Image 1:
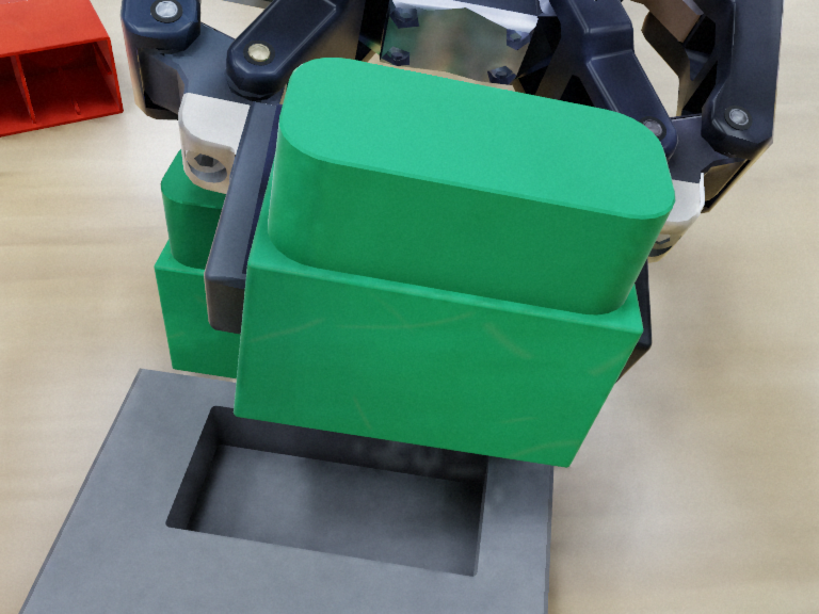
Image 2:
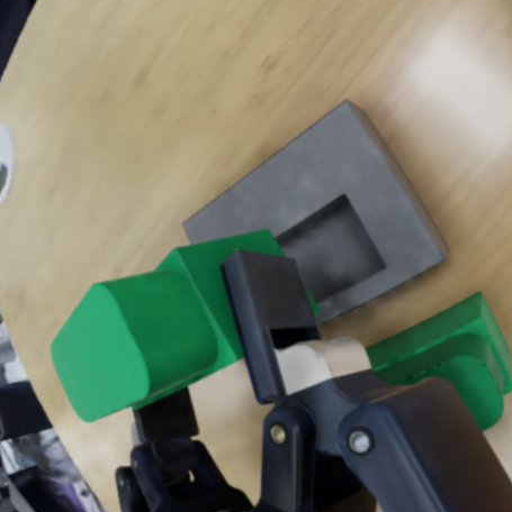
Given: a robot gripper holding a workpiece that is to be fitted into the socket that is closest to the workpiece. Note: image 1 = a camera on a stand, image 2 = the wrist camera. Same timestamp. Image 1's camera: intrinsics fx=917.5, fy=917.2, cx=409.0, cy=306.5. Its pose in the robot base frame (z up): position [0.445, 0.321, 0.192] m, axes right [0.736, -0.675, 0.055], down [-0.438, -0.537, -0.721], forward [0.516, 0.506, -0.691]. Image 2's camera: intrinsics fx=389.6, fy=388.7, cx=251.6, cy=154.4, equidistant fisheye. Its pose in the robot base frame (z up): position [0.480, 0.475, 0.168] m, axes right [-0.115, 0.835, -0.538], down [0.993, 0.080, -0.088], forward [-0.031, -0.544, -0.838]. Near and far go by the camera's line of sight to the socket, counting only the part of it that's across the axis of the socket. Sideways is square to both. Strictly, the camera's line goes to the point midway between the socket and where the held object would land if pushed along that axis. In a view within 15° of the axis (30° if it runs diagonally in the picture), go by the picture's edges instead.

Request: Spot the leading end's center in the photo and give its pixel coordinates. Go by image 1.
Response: (408, 378)
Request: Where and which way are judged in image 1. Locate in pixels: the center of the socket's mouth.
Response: (335, 485)
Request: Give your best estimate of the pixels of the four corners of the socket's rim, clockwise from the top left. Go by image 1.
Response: (212, 405), (490, 447), (476, 577), (163, 526)
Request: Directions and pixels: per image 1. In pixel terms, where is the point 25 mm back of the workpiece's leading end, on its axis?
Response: (435, 287)
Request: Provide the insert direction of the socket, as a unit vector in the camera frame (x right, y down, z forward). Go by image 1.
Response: [-0.06, 0.72, 0.69]
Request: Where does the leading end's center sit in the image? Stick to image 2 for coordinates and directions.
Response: (235, 311)
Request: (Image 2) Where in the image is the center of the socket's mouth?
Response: (299, 269)
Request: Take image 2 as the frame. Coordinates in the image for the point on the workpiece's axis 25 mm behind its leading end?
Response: (181, 333)
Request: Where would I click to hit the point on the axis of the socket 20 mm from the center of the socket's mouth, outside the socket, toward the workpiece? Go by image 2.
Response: (275, 278)
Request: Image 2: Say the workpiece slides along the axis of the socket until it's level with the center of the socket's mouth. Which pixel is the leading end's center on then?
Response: (279, 292)
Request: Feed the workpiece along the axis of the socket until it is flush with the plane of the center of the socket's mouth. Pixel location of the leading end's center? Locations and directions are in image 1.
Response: (400, 476)
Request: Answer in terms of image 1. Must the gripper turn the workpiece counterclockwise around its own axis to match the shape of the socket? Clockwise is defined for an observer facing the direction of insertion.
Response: no
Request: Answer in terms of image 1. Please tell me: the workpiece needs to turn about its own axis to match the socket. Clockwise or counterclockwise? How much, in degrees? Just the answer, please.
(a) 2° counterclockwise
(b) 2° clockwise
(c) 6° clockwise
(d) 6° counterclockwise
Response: c
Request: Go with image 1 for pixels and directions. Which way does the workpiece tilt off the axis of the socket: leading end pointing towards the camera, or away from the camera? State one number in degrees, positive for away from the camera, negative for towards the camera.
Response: 1
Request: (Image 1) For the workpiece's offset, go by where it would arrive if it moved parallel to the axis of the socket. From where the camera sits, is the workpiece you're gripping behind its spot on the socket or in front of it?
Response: Behind
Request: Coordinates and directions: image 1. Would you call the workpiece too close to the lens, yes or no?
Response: No
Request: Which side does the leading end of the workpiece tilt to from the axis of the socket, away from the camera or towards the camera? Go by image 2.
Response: towards
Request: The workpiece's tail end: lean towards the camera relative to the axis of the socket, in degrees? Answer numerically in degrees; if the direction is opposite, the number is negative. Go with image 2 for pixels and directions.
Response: -8
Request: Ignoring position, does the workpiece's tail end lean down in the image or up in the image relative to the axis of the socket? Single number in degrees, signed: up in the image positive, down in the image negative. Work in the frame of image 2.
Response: -1
